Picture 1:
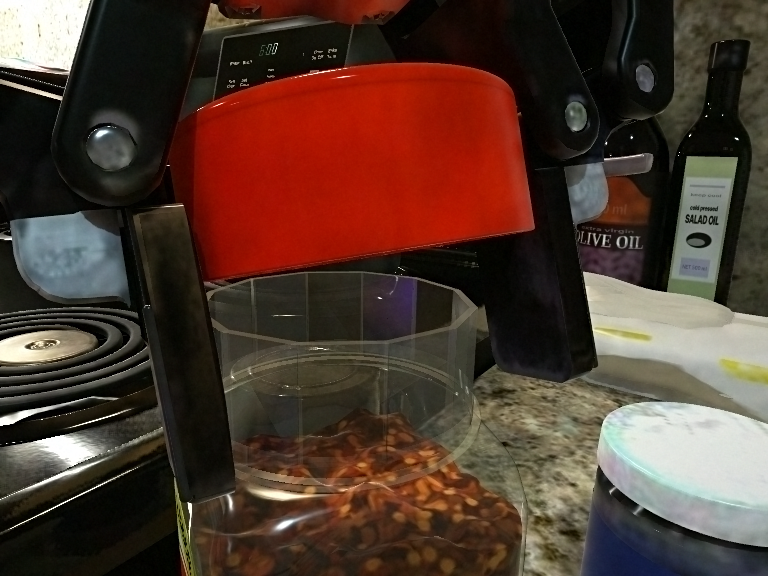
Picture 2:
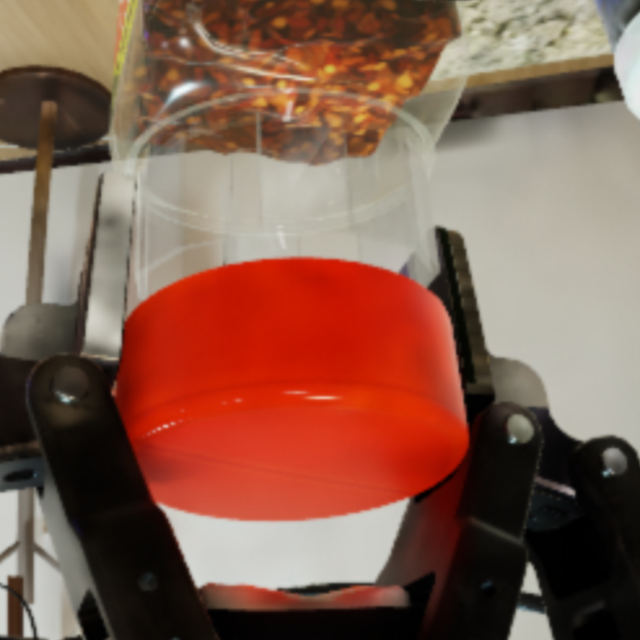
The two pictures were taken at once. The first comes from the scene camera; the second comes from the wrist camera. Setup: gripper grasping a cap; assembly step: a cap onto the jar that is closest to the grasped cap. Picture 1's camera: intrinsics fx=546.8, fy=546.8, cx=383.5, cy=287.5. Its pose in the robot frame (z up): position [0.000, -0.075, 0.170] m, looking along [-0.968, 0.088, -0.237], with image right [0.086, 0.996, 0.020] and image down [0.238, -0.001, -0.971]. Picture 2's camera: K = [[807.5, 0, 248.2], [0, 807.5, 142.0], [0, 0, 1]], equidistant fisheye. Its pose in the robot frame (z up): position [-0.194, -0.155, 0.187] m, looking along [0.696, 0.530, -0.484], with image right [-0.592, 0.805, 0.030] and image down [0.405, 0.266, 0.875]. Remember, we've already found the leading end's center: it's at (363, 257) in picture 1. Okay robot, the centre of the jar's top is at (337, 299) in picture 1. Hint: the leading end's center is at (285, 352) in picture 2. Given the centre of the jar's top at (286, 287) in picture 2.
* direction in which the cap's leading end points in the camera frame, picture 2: [-0.02, -0.72, 0.69]
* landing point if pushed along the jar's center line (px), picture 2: (282, 301)
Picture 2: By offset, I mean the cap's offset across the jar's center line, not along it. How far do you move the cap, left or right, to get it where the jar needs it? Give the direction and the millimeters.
0.7 mm right
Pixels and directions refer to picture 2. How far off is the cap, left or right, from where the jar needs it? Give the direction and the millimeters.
0.7 mm left
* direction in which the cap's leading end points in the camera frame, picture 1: [0.16, 0.99, 0.05]
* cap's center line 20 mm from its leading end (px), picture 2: (290, 461)
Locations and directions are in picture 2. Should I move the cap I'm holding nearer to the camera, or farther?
I should move it nearer.
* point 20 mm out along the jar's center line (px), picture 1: (337, 188)
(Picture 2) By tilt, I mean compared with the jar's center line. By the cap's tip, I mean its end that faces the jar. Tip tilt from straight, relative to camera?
15° away from the camera.
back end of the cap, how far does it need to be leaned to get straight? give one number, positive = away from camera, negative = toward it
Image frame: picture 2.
+15°
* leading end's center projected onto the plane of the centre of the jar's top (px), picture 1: (363, 308)
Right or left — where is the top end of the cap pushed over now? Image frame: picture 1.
It is pushed over to the left.
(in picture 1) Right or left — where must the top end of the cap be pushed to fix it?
It must be pushed to the right.
